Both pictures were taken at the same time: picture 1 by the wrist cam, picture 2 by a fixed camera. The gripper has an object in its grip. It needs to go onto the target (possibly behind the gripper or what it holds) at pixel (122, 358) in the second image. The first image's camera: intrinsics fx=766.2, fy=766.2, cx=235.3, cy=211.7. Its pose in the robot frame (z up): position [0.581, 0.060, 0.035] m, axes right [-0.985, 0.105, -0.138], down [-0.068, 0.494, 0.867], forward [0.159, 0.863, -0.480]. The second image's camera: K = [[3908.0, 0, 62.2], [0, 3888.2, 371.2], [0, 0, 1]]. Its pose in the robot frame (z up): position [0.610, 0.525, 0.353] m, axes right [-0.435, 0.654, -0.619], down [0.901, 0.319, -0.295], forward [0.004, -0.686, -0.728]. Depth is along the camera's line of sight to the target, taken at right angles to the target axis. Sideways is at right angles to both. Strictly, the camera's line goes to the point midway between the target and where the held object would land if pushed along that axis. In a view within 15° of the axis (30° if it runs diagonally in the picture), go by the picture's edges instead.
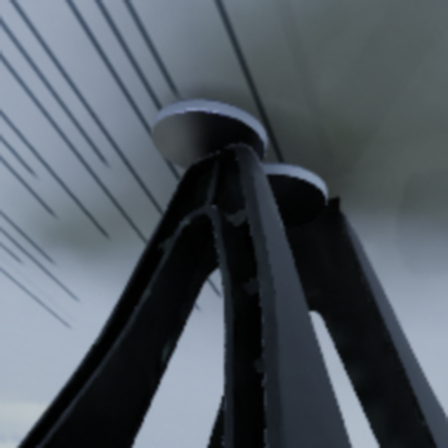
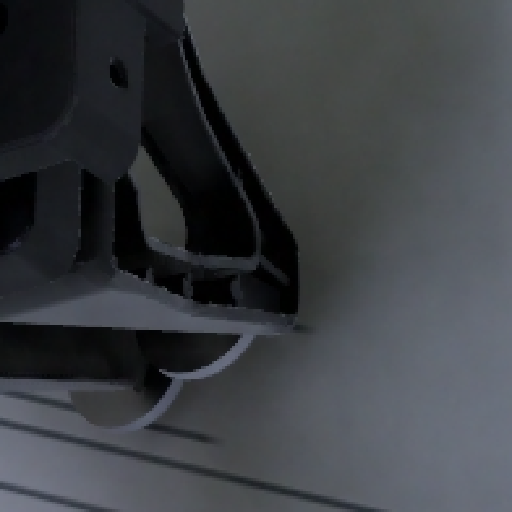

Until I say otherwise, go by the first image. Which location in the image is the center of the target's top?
(208, 145)
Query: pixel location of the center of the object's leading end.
(271, 188)
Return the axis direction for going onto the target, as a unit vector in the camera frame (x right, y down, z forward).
[0.14, -0.87, 0.48]
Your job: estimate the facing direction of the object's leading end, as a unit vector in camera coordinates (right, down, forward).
[0.03, -0.87, 0.49]
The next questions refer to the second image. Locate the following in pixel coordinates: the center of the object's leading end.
(208, 314)
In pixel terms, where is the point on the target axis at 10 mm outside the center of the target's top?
(77, 336)
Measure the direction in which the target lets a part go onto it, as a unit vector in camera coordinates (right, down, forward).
[0.62, 0.30, 0.73]
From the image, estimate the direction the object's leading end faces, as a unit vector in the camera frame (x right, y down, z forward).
[0.57, 0.39, 0.72]
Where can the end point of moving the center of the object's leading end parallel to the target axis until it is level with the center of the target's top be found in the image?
(212, 316)
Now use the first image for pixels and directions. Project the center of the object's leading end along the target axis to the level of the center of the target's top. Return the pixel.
(272, 184)
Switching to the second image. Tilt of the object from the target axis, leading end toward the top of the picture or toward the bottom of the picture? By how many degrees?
down, 6°
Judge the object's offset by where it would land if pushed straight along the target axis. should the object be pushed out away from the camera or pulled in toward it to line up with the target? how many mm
pushed out away from the camera, 11.2 mm
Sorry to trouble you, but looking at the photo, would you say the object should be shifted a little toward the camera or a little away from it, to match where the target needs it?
away
